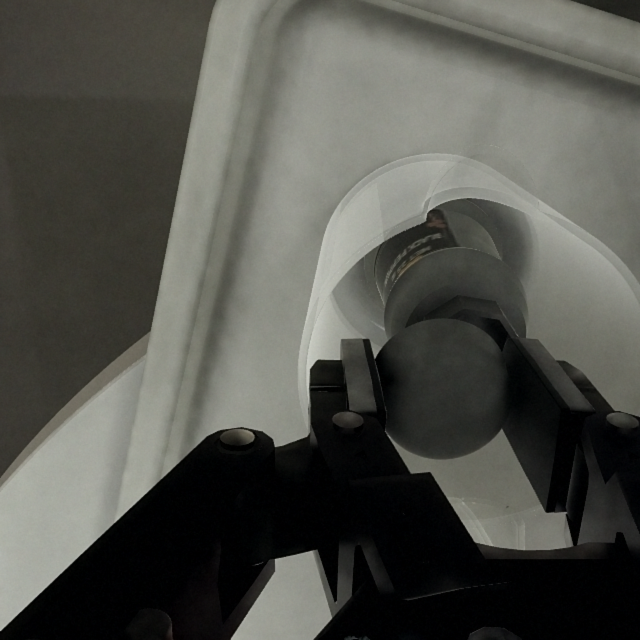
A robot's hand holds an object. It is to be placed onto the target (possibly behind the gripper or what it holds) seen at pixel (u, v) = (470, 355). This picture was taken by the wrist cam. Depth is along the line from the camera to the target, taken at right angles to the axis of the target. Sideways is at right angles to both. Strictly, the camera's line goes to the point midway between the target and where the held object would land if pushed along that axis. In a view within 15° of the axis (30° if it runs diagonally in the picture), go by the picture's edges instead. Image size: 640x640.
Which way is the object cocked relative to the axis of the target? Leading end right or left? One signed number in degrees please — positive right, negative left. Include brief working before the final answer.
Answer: Leading end at (437, 382)
10 mm back along its center line: (445, 404)
If it were straight, that would be at (444, 405)
The difference has a component of 1.6 px right
At about 4.74 px/mm, that's 1.6 / 4.74 = 0.3 mm
Its rear end leans asin(0.3 / 10) = 2° that way, so its leading end points left
Final answer: -2
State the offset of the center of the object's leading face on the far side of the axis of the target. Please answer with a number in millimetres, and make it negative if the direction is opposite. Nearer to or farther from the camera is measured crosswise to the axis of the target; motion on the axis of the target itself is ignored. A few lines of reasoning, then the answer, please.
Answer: Leading end at (437, 382), target at (470, 355)
Gap along the axis ≈ 14.4 mm
Pushed straight on, it lands at (429, 352)
Its miss has a component of 15.4 px closer to the camera
Scale that way ≈ 3.63 px/mm
Offset = 15.4 / 3.63 = 4.2 mm
Final answer: -4.2
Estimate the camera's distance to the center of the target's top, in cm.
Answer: 18.5 cm
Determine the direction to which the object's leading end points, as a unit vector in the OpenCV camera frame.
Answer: [-0.03, -0.39, 0.92]
